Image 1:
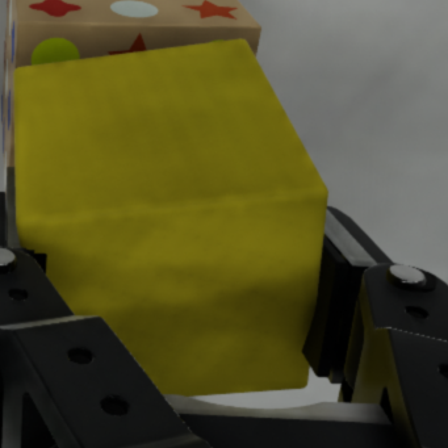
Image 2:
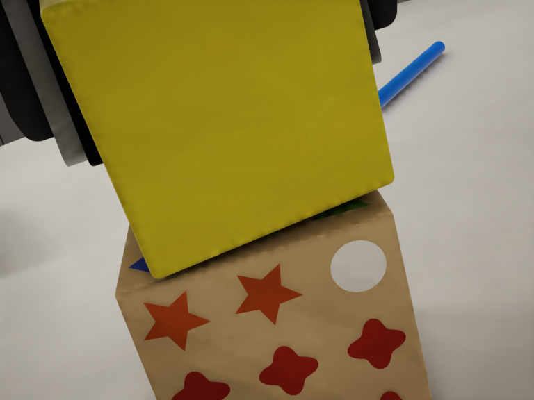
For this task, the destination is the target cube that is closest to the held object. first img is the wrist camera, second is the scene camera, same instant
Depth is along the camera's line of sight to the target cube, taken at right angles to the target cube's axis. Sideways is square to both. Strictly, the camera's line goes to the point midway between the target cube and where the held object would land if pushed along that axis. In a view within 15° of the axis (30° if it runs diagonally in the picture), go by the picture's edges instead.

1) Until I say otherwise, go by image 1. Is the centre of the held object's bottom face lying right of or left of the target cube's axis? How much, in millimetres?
0 mm
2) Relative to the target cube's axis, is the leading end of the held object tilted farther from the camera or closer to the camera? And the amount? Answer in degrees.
5° closer
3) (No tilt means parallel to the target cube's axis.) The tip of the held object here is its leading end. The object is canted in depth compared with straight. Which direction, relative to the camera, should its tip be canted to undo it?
Away from the camera
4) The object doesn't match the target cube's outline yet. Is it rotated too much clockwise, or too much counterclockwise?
It's rotated too much counterclockwise.
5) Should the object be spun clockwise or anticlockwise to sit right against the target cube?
clockwise
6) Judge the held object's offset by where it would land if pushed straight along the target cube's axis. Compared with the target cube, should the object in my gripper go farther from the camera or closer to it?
It should go closer to the camera.
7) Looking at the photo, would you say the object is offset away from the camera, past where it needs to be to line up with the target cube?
Yes
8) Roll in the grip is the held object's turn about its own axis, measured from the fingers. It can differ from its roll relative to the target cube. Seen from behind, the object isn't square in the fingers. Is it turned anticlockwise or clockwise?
anticlockwise
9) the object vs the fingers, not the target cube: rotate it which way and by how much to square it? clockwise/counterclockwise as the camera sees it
clockwise, 10°
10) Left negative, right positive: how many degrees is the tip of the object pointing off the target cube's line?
4°
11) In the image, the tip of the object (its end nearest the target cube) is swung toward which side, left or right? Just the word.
right
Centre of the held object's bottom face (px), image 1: (133, 143)
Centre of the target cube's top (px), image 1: (127, 132)
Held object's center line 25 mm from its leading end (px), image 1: (150, 216)
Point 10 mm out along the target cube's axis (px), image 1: (135, 154)
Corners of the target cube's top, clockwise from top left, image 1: (17, 22), (266, 28), (223, 227), (7, 222)
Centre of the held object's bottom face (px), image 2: (243, 182)
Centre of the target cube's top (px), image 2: (244, 197)
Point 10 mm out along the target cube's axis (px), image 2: (232, 156)
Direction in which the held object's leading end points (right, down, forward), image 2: [0.26, 0.84, 0.47]
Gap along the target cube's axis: 4 mm
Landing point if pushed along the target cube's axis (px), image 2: (247, 198)
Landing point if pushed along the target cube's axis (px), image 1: (130, 135)
